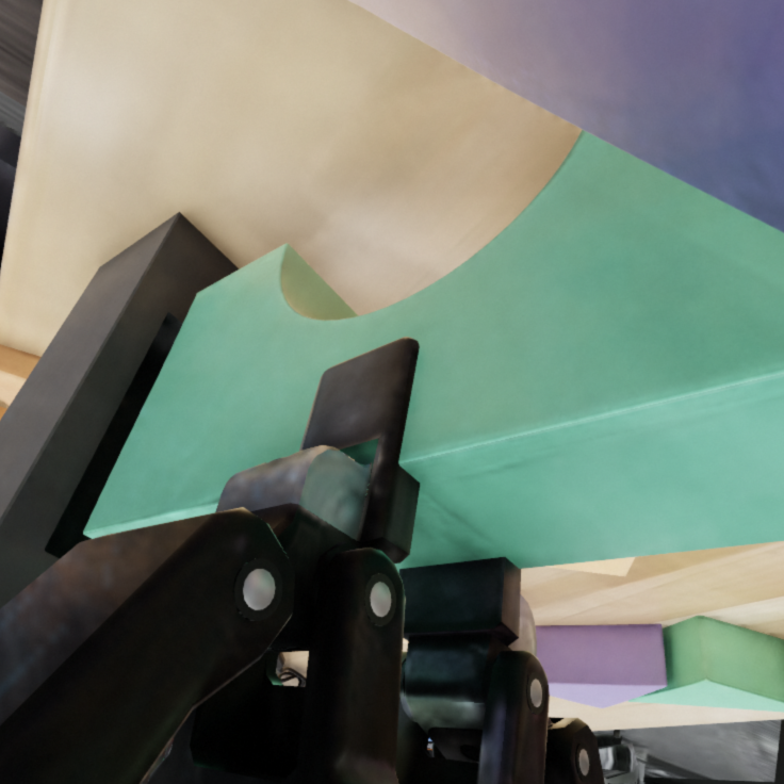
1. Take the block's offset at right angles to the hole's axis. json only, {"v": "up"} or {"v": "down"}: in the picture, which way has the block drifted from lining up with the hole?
{"v": "up"}
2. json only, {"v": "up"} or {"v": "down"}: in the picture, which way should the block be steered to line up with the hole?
{"v": "down"}
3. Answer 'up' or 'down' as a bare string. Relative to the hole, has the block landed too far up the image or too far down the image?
up
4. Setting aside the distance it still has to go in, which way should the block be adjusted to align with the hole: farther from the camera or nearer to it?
Nearer
